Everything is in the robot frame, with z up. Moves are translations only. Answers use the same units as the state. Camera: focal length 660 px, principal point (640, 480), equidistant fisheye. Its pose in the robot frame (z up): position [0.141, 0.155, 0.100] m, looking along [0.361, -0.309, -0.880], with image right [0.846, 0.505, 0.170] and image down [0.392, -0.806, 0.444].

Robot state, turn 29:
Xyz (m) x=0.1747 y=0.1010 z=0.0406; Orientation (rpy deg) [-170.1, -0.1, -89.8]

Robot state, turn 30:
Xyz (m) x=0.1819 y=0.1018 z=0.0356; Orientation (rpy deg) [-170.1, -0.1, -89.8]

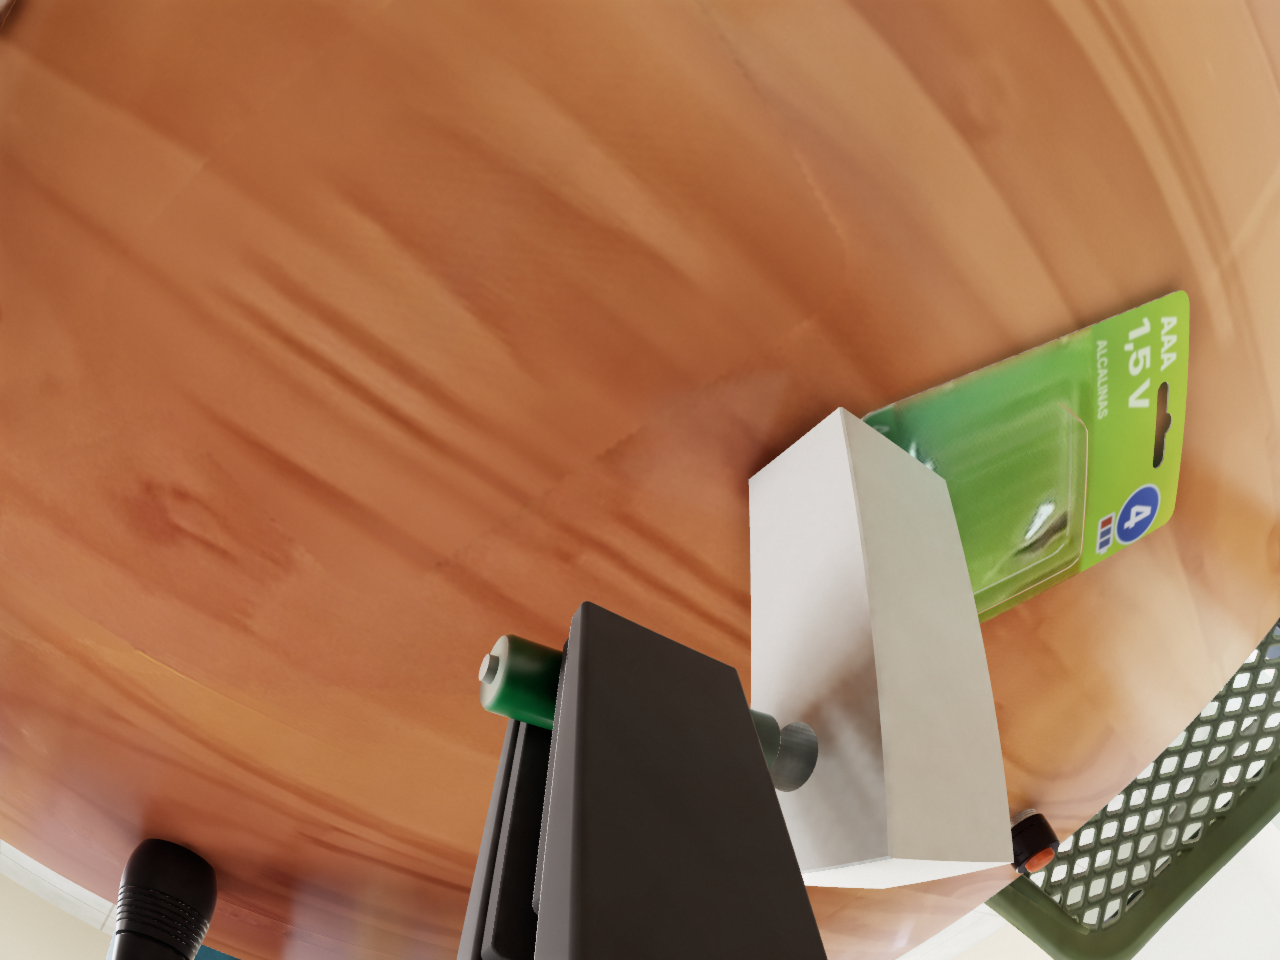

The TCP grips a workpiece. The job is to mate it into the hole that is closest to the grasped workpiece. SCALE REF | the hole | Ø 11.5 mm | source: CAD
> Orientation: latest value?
[-170.1, -0.1, -89.8]

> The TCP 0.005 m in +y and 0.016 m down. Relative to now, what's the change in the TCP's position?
x=0.0000 y=0.0050 z=-0.0160

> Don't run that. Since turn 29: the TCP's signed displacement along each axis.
x=0.0072 y=0.0008 z=-0.0050
